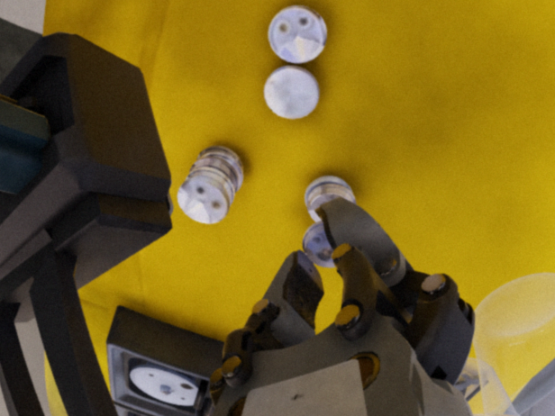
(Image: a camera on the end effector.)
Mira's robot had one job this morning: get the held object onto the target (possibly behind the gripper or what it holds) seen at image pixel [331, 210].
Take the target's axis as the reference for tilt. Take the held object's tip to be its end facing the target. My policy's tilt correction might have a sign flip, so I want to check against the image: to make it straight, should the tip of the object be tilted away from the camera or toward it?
The tip should be tilted toward the camera.
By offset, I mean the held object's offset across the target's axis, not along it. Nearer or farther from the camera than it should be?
farther
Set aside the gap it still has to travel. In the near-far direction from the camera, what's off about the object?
It's too far from the camera.
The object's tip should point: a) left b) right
b
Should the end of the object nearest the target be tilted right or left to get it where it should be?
right
